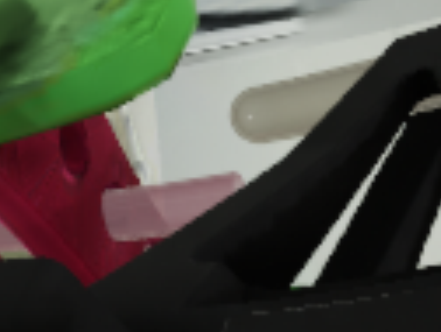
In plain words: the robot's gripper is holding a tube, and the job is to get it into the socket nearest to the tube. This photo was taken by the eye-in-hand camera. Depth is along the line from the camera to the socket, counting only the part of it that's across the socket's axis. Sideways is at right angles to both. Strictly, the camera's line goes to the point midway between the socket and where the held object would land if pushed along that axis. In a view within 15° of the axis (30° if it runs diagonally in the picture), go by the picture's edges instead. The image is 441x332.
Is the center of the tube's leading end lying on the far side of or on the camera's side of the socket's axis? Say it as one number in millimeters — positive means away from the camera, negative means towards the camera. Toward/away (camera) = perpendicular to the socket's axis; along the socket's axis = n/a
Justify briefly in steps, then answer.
Leading end at (235, 119), socket at (74, 143)
Gap along the axis ≈ 31.3 mm
Pushed straight in, it lands at (85, 142)
Its miss has a component of 10.3 px away from the camera
Scale that way ≈ 2.14 px/mm
Offset = 10.3 / 2.14 = 4.8 mm
Answer: 4.8

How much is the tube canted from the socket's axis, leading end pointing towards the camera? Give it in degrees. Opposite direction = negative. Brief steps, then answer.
If it were straight, the tube would be seen about 75° from end-on
It's seen about 56° from end-on
Its back end leans 75 - 56 = 19° towards the camera, so its leading end points away from the camera
Answer: -19

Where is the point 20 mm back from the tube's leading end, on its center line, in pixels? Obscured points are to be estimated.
(326, 100)

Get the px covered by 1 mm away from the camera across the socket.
2.2
